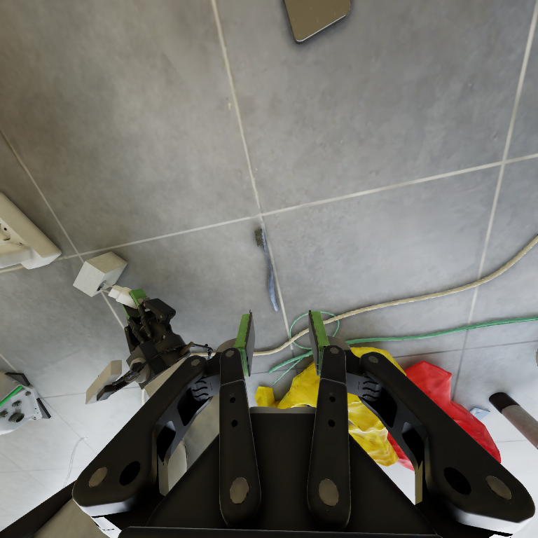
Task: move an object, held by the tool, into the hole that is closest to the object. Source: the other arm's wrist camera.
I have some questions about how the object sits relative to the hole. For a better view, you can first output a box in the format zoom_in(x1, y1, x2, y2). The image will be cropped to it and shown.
zoom_in(60, 230, 160, 330)
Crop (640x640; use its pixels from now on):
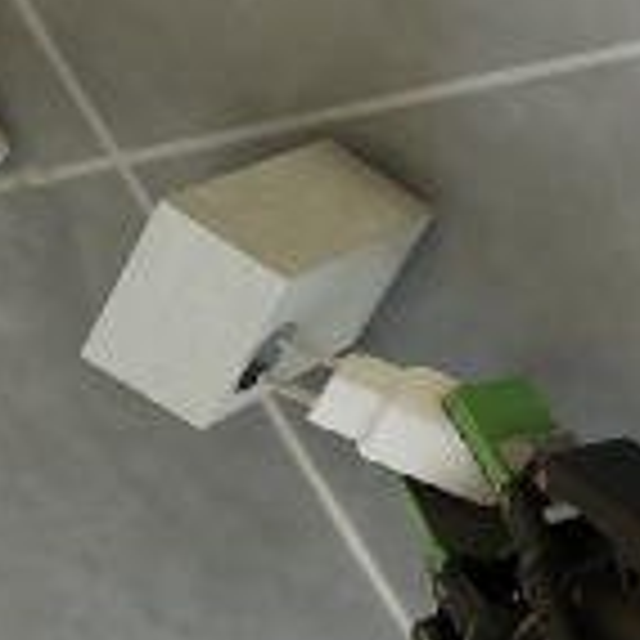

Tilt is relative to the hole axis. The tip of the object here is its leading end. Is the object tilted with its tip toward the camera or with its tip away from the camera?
It's tilted 8° with its tip toward the camera.

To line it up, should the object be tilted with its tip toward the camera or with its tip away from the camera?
Tilt it 8° with its tip away from the camera.

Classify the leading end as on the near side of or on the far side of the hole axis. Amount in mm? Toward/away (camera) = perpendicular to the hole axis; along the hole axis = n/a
Hard to tell from this view: probably between 6.0 mm to the near side and 11.0 mm to the far side. I'd look again from closer, or from another side.

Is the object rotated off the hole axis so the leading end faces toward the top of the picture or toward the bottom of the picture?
down

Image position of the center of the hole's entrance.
[266, 357]

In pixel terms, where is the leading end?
[270, 357]

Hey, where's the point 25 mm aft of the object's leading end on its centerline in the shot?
[358, 395]

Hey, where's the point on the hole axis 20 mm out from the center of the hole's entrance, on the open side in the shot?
[327, 395]

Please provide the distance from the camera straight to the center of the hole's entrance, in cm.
50.3 cm

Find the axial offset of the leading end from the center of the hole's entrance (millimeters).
0.9

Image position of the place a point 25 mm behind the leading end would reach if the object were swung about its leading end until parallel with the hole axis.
[345, 405]

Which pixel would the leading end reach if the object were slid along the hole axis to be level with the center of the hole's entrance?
[267, 356]
